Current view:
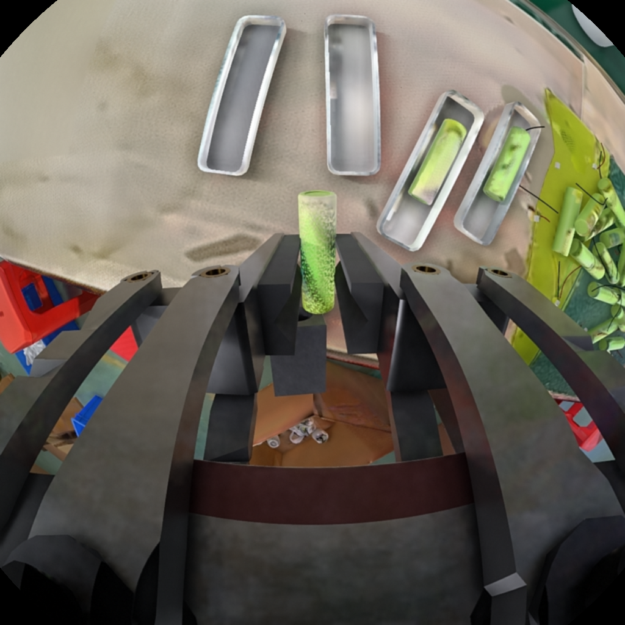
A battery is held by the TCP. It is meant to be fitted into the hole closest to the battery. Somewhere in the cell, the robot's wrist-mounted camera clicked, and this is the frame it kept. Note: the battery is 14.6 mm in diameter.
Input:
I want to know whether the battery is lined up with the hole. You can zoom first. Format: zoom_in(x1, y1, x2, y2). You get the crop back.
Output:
zoom_in(210, 180, 410, 380)
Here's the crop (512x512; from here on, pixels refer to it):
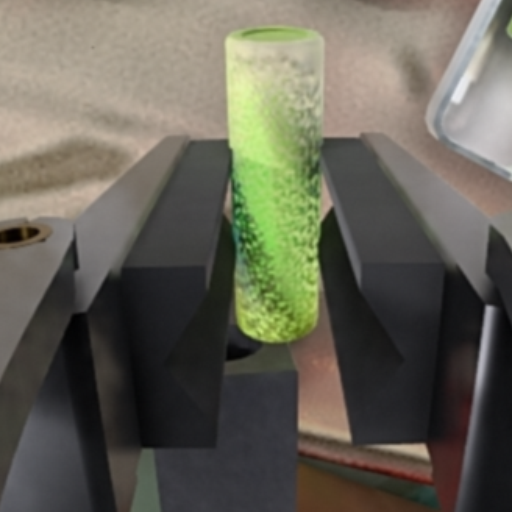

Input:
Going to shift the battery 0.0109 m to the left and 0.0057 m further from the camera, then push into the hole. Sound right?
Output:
Not yet. Swing the battery's tail end 10 degrees further from the camera, pivoting on its leading end. Then make that move, and guide it straight in.

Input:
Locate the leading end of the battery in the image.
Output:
(277, 321)

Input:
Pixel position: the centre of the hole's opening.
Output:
(220, 342)

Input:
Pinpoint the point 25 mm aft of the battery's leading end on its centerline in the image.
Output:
(276, 195)

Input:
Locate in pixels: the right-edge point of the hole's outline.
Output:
(264, 340)

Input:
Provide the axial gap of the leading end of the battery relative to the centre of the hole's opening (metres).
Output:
0.0067

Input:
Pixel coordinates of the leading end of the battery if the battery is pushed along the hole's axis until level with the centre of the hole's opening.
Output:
(277, 353)
